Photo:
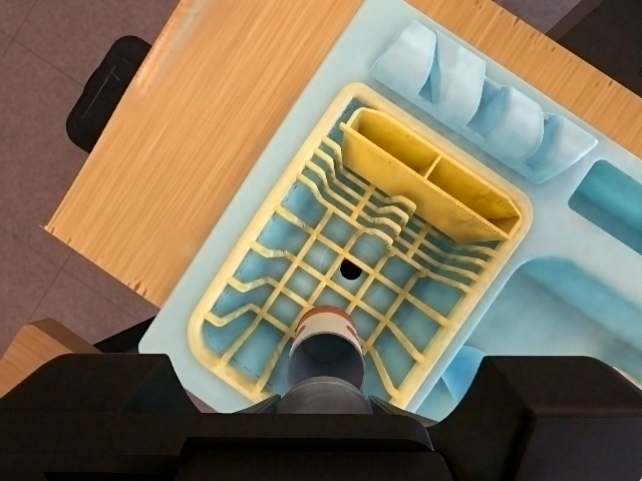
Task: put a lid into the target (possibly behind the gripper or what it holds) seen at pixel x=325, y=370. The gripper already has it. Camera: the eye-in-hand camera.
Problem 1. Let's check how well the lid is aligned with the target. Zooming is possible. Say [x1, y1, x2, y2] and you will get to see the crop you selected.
[230, 241, 470, 481]
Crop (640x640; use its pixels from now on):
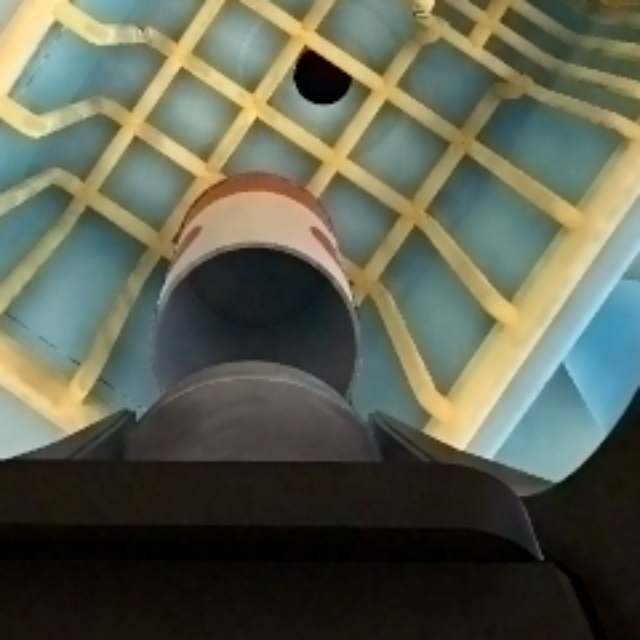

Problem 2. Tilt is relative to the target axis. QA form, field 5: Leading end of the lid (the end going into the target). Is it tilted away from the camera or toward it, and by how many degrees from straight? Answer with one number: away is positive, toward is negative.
-12.4°

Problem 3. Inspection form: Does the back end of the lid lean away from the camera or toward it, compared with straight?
The back end leans 12.4° away from the camera.

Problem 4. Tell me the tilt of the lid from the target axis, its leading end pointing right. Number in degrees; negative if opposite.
-1.9

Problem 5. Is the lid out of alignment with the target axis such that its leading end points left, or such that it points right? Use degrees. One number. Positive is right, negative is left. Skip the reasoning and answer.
-1.9

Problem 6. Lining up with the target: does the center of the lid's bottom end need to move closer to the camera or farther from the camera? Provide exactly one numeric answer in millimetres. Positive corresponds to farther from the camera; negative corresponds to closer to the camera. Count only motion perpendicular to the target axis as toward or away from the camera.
-8.8

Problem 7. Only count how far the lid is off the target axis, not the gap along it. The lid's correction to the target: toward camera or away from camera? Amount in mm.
Toward camera, 8.8 mm.
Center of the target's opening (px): [255, 346]
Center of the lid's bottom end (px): [251, 459]
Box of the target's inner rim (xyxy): [155, 246, 356, 446]
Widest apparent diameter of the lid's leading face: 232 px
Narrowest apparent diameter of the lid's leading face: 191 px
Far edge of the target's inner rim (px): [252, 446]
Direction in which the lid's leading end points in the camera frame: [0.00, -0.24, 0.97]
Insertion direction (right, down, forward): [0.03, -0.02, 1.00]
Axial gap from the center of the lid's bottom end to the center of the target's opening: 23.1 mm
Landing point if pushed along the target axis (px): [253, 388]
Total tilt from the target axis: 12.5°
